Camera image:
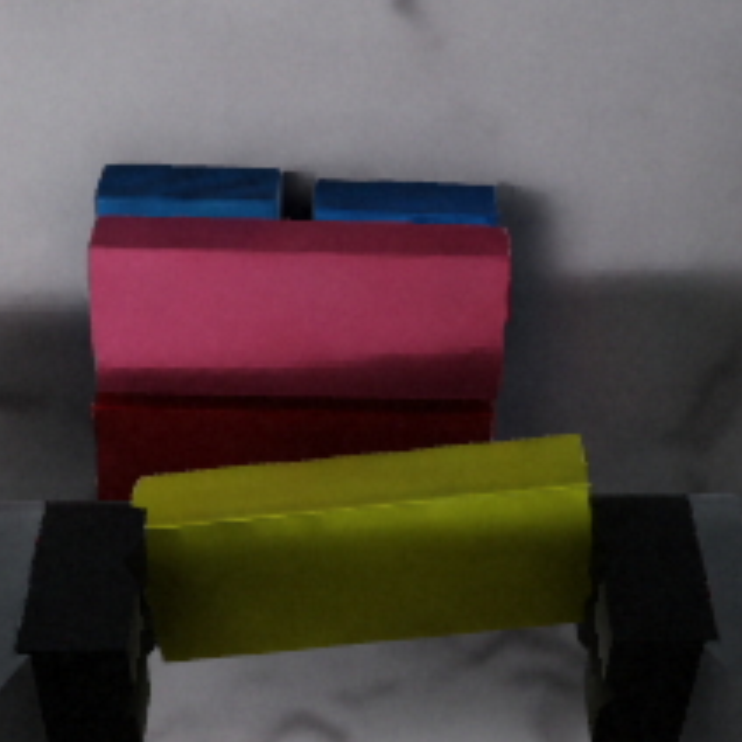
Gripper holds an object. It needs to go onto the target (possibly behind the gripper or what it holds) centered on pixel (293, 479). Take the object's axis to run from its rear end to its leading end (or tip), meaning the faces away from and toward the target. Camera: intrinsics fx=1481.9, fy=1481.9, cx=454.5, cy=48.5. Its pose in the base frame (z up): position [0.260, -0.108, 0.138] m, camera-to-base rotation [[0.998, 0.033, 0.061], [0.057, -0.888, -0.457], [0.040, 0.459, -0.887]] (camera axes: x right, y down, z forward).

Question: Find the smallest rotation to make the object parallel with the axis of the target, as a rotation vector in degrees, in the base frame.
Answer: [-4, -1, 0]
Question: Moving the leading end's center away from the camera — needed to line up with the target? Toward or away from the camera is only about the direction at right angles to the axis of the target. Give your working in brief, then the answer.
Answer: Leading end at (368, 521), target at (293, 479)
Gap along the axis ≈ 14.4 mm
Pushed straight on, it lands at (370, 422)
Its miss has a component of 59.2 px toward the camera
Scale that way ≈ 7.01 px/mm
Offset = 59.2 / 7.01 = 8.4 mm
=> yes
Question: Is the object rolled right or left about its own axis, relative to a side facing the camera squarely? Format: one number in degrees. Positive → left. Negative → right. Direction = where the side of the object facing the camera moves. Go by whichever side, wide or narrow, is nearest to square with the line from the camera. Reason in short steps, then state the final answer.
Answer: Across its leading end, its midline runs from (151, 543) to (584, 500)
Square to the camera, that would run from (148, 527) to (584, 516)
So it's rolled about 6° left
=> +6
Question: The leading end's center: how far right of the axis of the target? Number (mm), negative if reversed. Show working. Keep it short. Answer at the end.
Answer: Leading end at (368, 521), target at (293, 479)
Gap along the axis ≈ 14.4 mm
Pushed straight on, it lands at (370, 422)
Its miss has a component of 73.8 px right
Scale that way ≈ 9.2 px/mm
Offset = 73.8 / 9.2 = 8.0 mm
=> +8.0
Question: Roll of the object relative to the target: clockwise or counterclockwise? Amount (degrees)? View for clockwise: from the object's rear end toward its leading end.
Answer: 8° counterclockwise
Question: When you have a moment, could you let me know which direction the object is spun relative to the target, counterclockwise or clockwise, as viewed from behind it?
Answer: Counterclockwise
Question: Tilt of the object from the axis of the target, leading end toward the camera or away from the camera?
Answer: toward
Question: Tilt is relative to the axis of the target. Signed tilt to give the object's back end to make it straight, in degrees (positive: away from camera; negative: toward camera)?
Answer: -4°
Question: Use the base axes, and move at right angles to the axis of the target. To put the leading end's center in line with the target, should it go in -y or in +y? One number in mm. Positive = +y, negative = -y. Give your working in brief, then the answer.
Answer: Move right ≈ -8.0 mm, along [1.00, -0.02, 0.00]
Move away from the camera ≈ 8.4 mm, along [-0.02, -1.00, 0.00]
y: -8.0 × -0.02 + 8.4 × -1.0 = -8.2 mm
=> -8.2
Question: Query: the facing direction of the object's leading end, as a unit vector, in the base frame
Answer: [-0.02, 0.06, -1.00]
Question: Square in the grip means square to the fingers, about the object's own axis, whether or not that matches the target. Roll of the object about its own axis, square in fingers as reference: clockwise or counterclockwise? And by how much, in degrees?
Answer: 7° counterclockwise
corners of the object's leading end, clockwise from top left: (133, 474), (581, 430), (587, 565), (169, 606)
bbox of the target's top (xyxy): [88, 406, 495, 547]
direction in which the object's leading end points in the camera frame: [-0.06, -0.52, 0.85]
